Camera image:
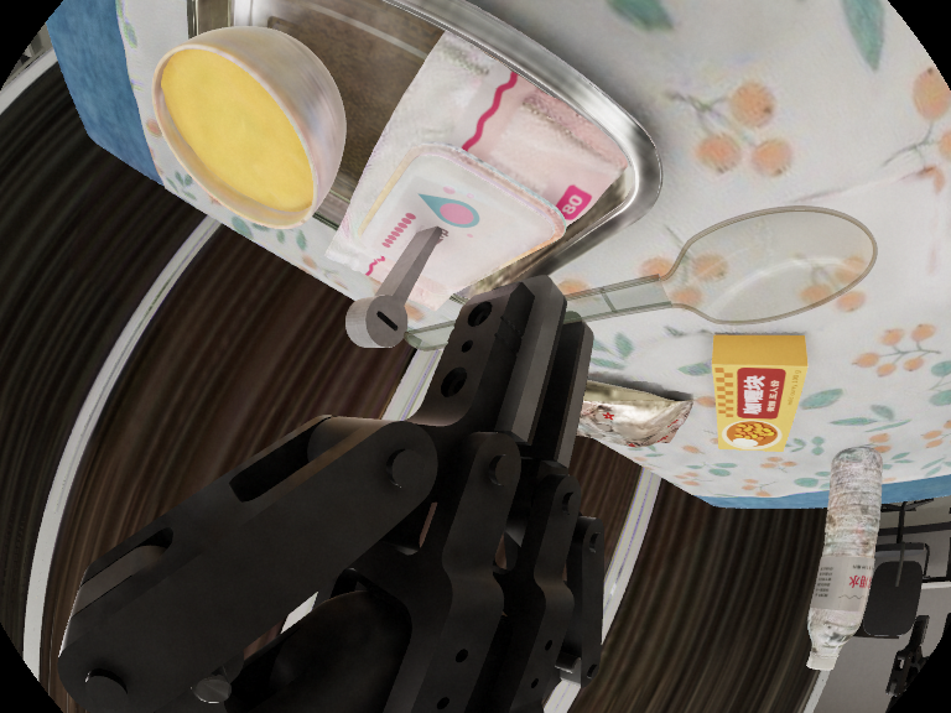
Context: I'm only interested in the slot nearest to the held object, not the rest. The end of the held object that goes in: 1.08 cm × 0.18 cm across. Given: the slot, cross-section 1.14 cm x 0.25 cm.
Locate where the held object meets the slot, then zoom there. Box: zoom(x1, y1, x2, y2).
zoom(340, 260, 470, 390)
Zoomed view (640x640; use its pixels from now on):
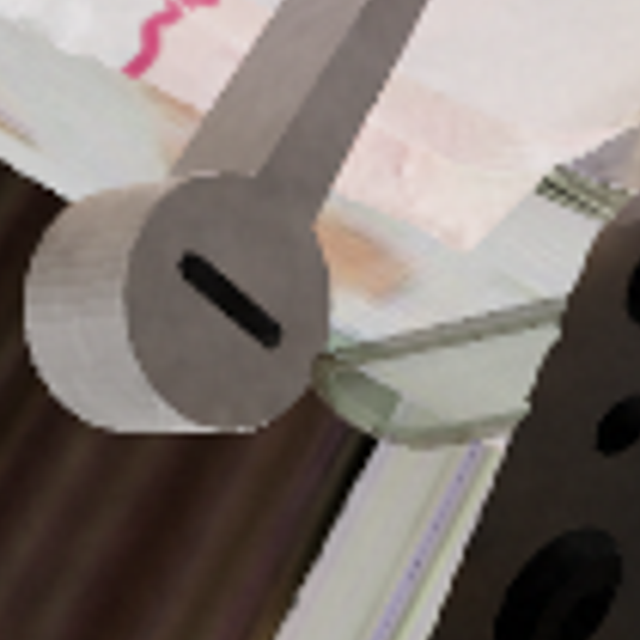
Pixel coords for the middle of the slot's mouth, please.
(232, 301)
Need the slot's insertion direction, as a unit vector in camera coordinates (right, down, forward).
[-0.76, -0.03, 0.65]
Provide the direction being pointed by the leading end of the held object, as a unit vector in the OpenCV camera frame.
[-0.72, 0.11, 0.69]
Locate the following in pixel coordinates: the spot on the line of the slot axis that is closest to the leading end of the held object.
(361, 292)
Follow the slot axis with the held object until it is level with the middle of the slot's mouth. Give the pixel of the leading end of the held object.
(210, 408)
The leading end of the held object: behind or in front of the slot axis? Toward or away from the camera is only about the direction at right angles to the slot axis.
in front
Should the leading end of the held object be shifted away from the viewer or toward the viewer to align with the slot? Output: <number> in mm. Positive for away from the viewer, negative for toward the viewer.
2
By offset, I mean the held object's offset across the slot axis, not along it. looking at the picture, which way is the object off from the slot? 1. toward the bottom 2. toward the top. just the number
1
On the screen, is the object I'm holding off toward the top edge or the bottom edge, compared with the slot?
bottom
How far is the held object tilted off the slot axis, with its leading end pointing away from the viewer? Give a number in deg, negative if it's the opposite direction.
2
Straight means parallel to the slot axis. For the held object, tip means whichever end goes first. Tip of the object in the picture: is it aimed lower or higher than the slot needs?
lower
